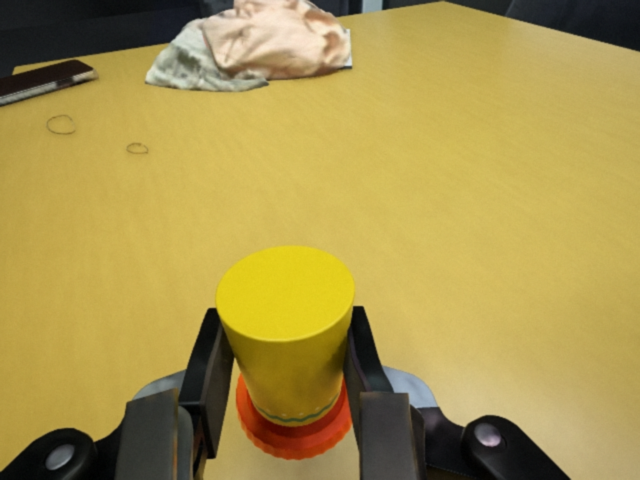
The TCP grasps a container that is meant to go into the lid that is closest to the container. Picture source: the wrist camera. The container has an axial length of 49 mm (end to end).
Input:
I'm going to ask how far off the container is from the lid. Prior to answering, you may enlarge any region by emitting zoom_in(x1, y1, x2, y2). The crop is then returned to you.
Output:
zoom_in(190, 200, 470, 480)
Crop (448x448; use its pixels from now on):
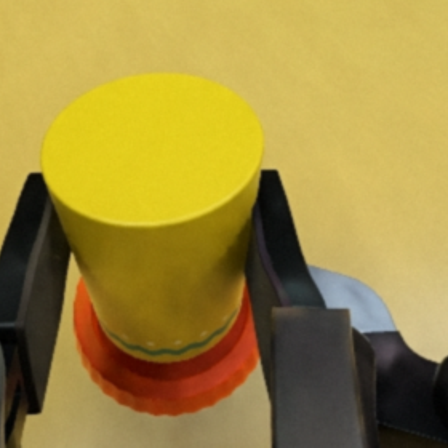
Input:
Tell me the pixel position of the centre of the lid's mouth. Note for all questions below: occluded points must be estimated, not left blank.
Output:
(170, 294)
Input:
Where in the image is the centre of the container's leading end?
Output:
(169, 291)
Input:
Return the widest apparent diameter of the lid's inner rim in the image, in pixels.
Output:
162
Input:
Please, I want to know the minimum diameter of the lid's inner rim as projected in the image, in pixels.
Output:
148
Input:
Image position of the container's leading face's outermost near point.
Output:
(180, 362)
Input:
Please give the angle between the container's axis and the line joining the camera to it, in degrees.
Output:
34.1
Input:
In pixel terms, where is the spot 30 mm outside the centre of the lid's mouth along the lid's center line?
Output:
(160, 228)
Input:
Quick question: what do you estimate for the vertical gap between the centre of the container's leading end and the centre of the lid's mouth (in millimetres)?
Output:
7
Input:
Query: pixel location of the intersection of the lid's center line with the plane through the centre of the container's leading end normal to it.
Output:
(168, 281)
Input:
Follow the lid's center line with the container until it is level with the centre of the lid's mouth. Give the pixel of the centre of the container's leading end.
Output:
(171, 305)
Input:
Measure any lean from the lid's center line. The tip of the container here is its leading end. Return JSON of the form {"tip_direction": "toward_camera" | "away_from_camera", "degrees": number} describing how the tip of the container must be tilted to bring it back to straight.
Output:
{"tip_direction": "away_from_camera", "degrees": 7.2}
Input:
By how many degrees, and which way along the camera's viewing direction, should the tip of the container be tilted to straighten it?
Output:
7.2° away from the camera
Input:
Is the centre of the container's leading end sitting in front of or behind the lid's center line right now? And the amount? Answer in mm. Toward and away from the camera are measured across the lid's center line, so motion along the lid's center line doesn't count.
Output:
3 mm in front
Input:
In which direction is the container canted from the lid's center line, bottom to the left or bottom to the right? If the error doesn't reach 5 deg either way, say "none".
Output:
none
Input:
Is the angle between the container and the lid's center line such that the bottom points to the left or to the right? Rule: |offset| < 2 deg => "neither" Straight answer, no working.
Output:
neither
